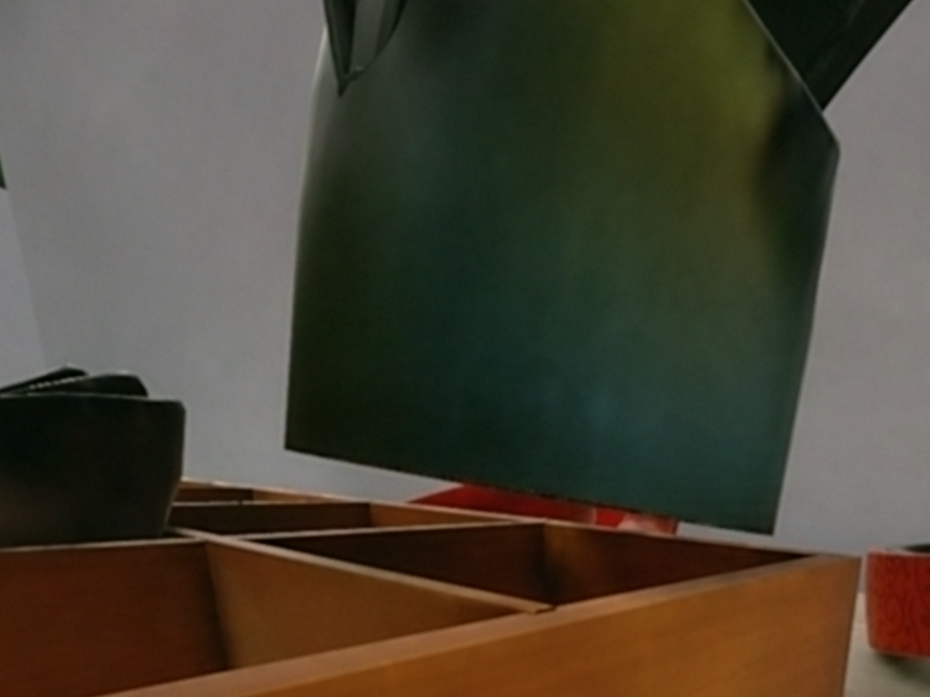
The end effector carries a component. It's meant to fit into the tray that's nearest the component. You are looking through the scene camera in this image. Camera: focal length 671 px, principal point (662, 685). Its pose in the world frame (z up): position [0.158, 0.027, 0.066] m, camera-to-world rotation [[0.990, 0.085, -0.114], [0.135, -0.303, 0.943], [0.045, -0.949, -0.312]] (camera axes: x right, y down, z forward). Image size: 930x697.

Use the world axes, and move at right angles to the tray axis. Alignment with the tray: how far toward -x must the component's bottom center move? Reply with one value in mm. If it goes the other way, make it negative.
0
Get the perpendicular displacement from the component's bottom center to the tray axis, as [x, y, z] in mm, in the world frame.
[-0.1, -0.8, 0.0]
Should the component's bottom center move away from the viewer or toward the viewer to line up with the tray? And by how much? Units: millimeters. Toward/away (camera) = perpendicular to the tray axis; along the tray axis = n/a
Can't tell exactly from this view: somewhere between 3 mm toward and 7 mm away. A closer look or another angle would help.
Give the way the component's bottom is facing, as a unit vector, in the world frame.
[-0.11, -0.12, -0.99]
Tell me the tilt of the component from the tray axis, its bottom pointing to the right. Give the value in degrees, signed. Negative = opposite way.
-8
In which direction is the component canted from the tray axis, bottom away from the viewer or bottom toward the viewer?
Toward
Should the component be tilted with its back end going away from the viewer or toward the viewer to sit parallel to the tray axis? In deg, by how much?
5° toward
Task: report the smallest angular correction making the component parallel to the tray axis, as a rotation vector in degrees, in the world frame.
[7, -6, 0]
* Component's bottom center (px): (545, 501)
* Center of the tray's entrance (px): (544, 548)
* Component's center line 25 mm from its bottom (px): (563, 364)
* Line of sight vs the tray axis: 83°
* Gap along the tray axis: 9 mm
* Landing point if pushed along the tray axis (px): (545, 547)
